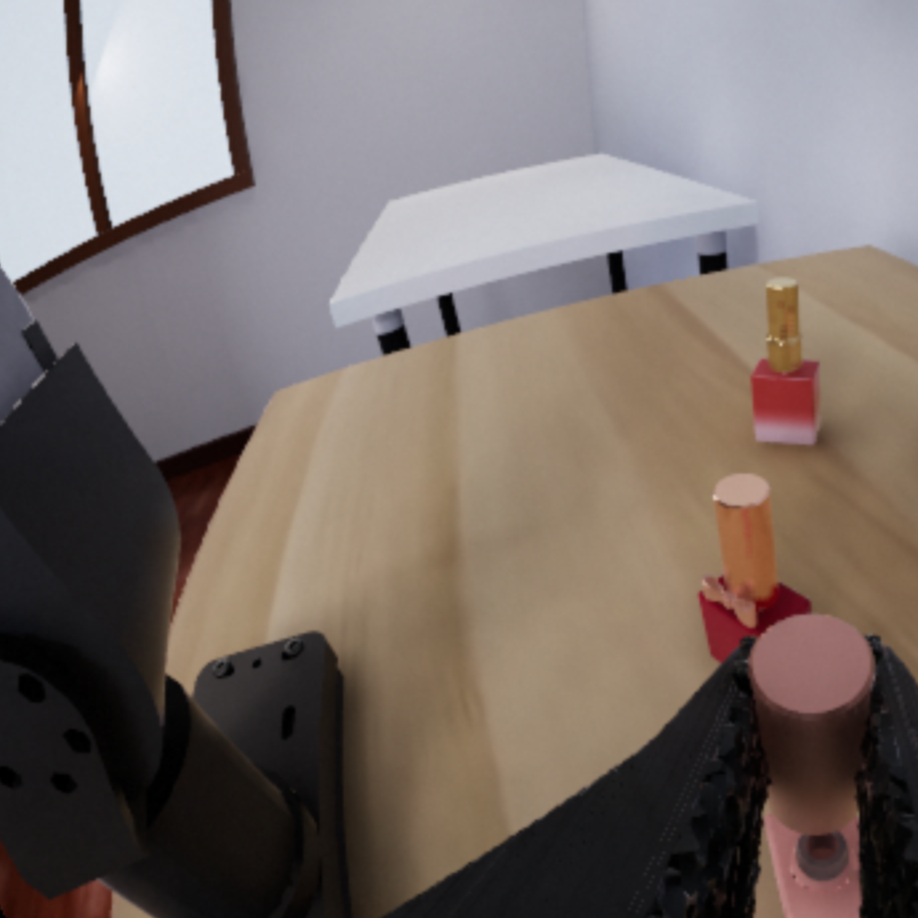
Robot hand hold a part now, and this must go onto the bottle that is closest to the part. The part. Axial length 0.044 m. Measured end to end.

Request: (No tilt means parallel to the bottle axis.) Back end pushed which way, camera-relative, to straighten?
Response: Away from the camera.

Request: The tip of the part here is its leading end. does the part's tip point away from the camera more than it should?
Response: yes
